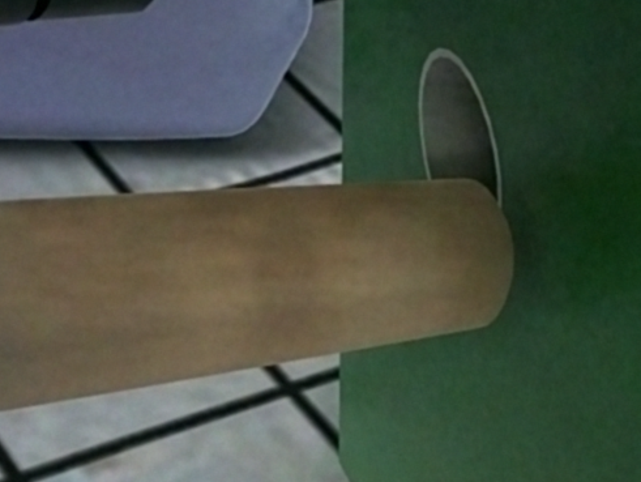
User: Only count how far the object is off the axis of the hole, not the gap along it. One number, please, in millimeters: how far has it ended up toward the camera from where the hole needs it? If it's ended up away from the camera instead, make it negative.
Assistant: +8 mm

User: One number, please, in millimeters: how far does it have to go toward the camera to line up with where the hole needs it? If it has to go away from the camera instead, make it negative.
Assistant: -8 mm

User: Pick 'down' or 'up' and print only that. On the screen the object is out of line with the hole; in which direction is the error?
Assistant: down

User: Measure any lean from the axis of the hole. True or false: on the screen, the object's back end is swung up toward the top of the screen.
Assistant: True

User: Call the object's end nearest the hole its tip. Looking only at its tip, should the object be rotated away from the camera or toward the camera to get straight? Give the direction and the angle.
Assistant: Toward the camera, 12.0°

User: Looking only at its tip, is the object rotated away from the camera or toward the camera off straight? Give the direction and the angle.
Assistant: Away from the camera, 12.0°

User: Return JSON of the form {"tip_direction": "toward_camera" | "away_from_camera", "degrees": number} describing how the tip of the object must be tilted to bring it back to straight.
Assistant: {"tip_direction": "toward_camera", "degrees": 12.0}
